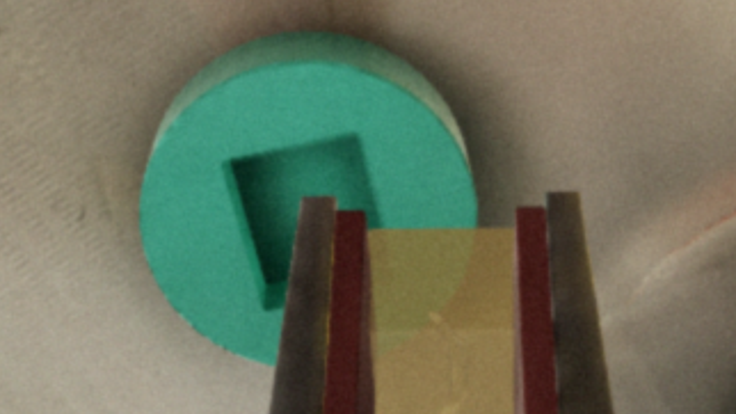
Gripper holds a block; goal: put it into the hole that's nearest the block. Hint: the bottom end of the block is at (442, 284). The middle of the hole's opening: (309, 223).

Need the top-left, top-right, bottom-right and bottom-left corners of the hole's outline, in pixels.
(219, 161), (357, 130), (395, 283), (263, 312)
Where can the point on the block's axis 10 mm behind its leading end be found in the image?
(443, 355)
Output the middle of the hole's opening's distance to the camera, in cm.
19.9 cm
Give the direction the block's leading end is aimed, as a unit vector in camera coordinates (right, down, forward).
[0.00, -0.76, 0.65]
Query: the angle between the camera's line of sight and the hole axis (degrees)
24°
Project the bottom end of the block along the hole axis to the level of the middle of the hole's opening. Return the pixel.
(425, 183)
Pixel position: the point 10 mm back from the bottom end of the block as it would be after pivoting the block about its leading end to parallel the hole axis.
(449, 324)
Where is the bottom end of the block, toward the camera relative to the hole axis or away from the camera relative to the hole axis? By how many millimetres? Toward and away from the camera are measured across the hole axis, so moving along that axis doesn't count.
toward, 4.6 mm
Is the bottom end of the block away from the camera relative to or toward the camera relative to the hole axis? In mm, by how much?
toward, 4.6 mm
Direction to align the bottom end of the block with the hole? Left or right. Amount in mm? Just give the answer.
left, 15.9 mm
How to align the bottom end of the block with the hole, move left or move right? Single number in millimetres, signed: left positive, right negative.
15.9
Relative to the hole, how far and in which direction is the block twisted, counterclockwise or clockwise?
It's twisted 11° clockwise.
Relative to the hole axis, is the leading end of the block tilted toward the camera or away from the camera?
toward
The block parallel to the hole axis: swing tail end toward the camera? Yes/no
yes
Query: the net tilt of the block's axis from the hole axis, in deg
27°
